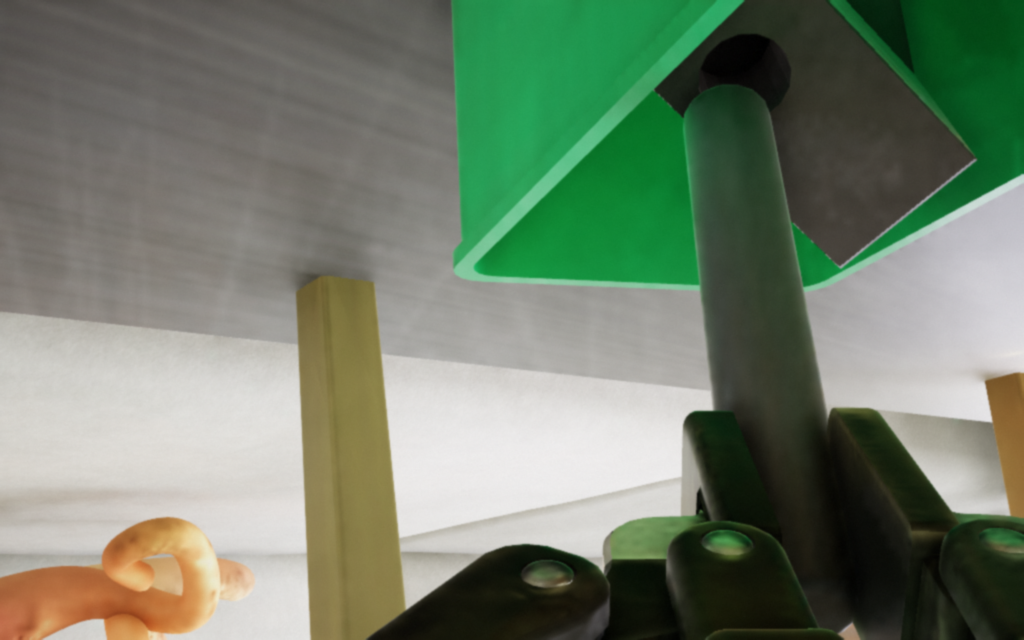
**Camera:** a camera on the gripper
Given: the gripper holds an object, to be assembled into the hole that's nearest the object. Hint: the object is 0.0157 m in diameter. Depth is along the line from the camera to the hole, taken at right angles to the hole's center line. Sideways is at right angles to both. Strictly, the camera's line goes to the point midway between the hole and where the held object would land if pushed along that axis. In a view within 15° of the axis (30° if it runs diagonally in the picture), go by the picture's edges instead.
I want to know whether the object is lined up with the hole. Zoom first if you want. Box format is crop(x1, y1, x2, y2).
crop(570, 0, 1000, 430)
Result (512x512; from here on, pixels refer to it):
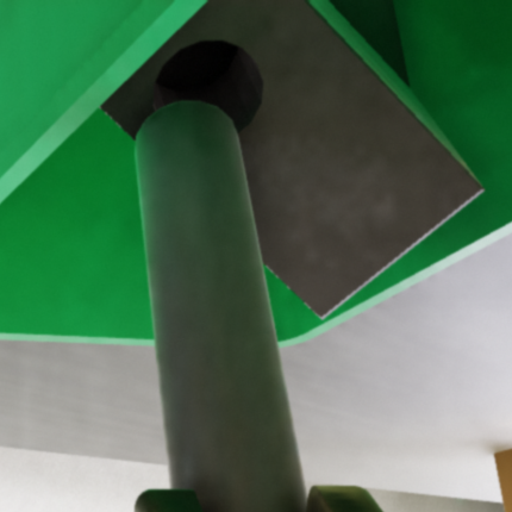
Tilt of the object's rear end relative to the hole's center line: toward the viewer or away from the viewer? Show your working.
Leading end at [185, 138]
50 mm back along its center line: [218, 363]
If it were straight, that would be at [234, 287]
The difference has a component of 71.9 px away from the viewer
At about 6.67 px/mm, that's 71.9 / 6.67 = 10.8 mm
Its rear end leans asin(10.8 / 50) = 12° that way, so its leading end points toward the viewer
Answer: away
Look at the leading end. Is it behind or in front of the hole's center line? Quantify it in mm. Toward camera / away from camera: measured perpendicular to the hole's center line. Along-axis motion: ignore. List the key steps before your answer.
Leading end at [185, 138], hole at [207, 93]
Gap along the axis ≈ 5.8 mm
Pushed straight in, it lands at [180, 124]
Its miss has a component of 18.5 px away from the viewer
Scale that way ≈ 5.88 px/mm
Offset = 18.5 / 5.88 = 3.1 mm
Answer: 3.1 mm behind
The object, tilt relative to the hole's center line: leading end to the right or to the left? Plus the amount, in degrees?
6° right
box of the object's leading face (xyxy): [134, 95, 235, 178]
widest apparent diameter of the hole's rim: 114 px
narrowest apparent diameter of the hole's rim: 101 px
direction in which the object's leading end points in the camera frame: [0.04, -0.71, 0.70]
